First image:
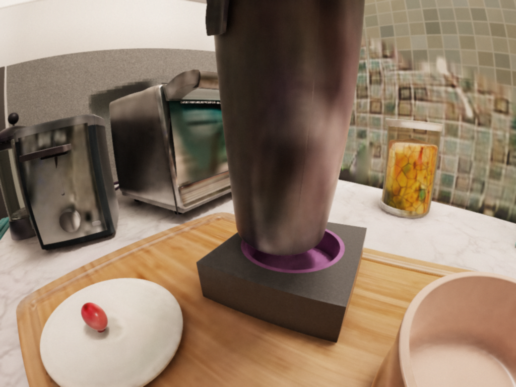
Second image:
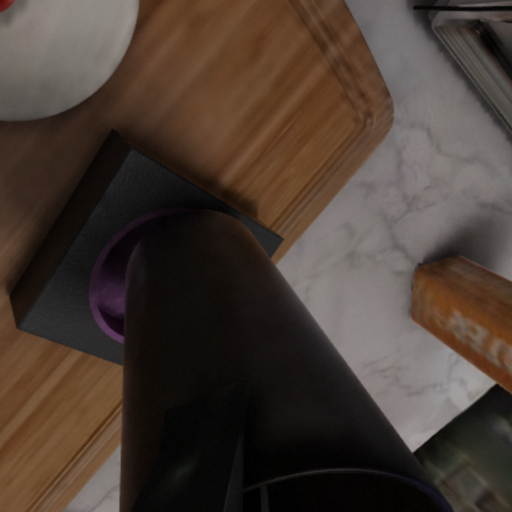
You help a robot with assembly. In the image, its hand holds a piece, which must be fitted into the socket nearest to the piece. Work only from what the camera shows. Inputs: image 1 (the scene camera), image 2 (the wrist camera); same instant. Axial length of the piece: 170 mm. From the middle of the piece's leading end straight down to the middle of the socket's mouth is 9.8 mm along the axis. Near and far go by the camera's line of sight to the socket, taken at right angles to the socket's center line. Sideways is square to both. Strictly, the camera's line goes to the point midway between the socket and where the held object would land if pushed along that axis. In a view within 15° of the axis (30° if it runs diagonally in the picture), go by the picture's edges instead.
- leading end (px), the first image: x=280, y=226
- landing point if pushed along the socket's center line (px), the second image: x=186, y=264
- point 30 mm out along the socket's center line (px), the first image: x=293, y=208
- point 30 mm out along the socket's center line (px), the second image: x=184, y=309
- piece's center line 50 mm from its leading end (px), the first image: x=283, y=171
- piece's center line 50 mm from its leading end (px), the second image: x=210, y=327
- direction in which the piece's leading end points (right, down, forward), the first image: [0.00, 0.85, 0.52]
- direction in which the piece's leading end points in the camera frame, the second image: [-0.14, -0.44, 0.88]
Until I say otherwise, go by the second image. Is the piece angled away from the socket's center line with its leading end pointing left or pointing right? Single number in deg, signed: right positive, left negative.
12
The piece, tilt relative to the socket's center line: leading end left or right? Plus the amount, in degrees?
right, 12 degrees
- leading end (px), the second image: x=193, y=272
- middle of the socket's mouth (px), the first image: x=292, y=243
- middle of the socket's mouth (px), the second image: x=163, y=280
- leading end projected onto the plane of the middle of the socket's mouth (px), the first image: x=280, y=236
